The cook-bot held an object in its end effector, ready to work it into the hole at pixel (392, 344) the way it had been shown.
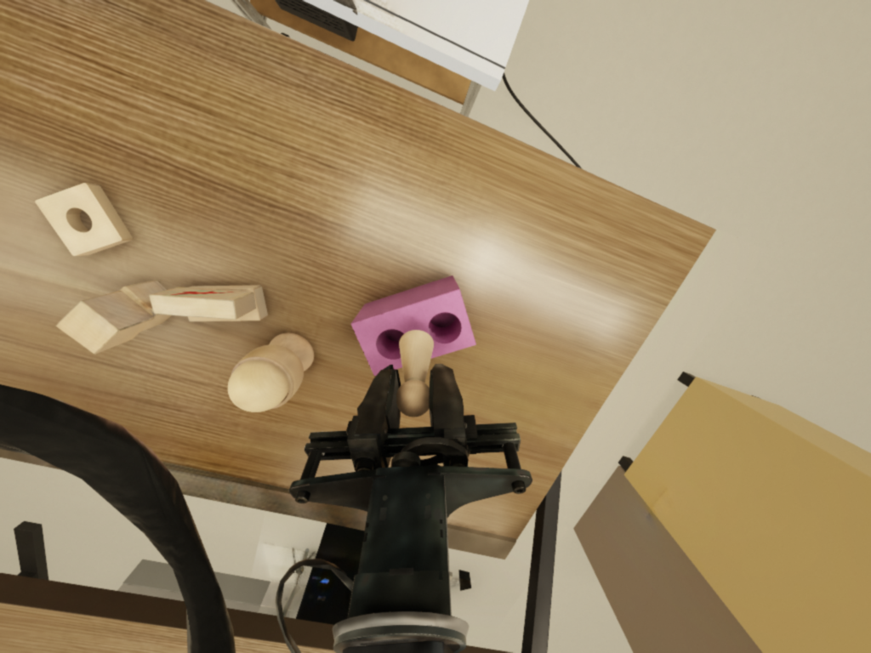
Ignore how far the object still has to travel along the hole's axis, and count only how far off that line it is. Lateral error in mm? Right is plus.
17.1 mm

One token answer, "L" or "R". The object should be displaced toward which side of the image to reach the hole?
L

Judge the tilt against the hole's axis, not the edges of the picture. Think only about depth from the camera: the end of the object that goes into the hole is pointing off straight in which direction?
Toward the camera

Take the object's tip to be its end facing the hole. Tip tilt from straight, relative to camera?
14° toward the camera.

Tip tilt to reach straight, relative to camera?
14° away from the camera.

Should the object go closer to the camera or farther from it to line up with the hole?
Farther

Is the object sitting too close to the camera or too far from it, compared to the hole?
Too close

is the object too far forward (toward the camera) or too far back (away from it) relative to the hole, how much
too far forward, 11.0 mm

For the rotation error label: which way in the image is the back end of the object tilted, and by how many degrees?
Right, 2°

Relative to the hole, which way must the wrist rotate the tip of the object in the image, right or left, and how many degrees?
Right, 2 degrees
